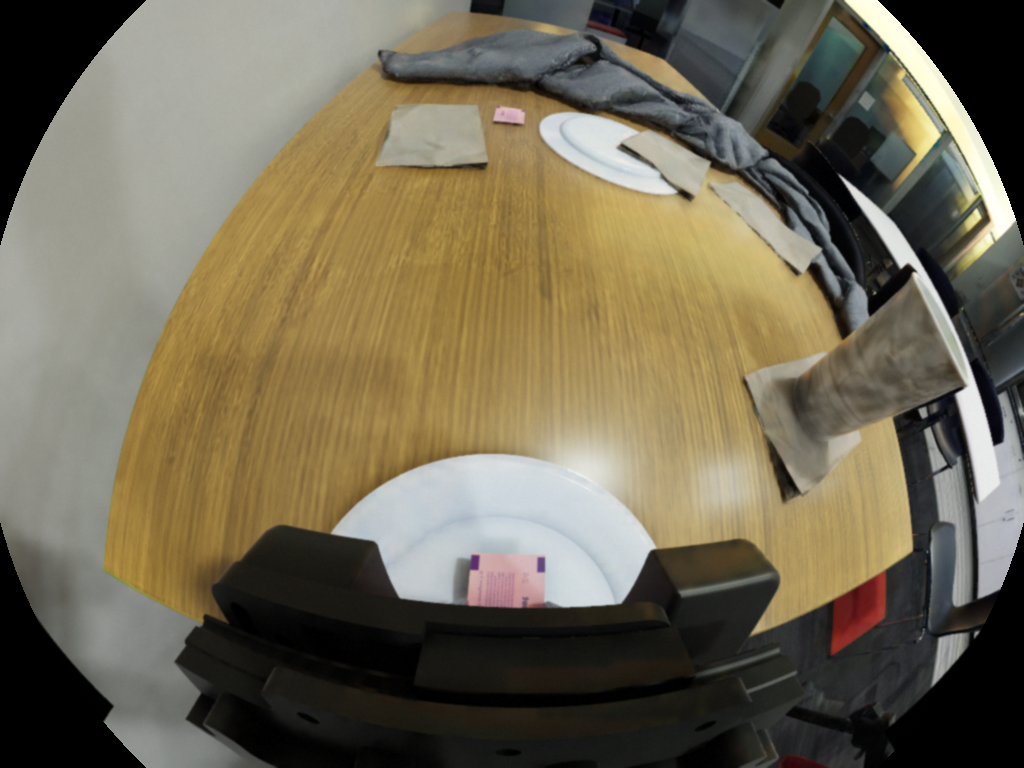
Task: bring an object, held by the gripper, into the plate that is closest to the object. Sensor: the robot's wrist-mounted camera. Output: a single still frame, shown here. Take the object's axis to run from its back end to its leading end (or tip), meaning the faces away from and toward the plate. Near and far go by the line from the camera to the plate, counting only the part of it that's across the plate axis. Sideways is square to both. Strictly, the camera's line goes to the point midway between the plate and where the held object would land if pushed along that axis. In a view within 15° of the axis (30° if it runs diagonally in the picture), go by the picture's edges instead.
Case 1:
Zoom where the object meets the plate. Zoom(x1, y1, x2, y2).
zoom(180, 158, 790, 768)
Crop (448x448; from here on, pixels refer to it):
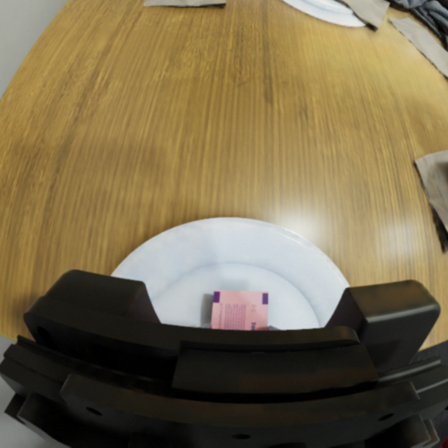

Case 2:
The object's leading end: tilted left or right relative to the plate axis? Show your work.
Leading end at (239,338)
10 mm back along its center line: (239,342)
If it were straight, that would be at (241,341)
The difference has a component of 2.3 px left
At about 1.74 px/mm, that's 2.3 / 1.74 = 1.3 mm
Its back end leans asin(1.3 / 10) = 7° that way, so its leading end points right
Final answer: Right

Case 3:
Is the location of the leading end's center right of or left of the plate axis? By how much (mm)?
8.7 mm right

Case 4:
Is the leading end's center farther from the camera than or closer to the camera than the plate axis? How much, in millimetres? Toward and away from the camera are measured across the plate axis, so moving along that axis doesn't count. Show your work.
Leading end at (239,338), plate at (235,357)
Gap along the axis ≈ 7.8 mm
Pushed straight in, it lands at (237,336)
Its miss has a component of 17.5 px closer to the camera
Scale that way ≈ 1.46 px/mm
Offset = 17.5 / 1.46 = 12.0 mm
Final answer: 12.0 mm closer
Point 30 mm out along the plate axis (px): (244,371)
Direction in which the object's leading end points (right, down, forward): [-0.02, 0.42, 0.91]
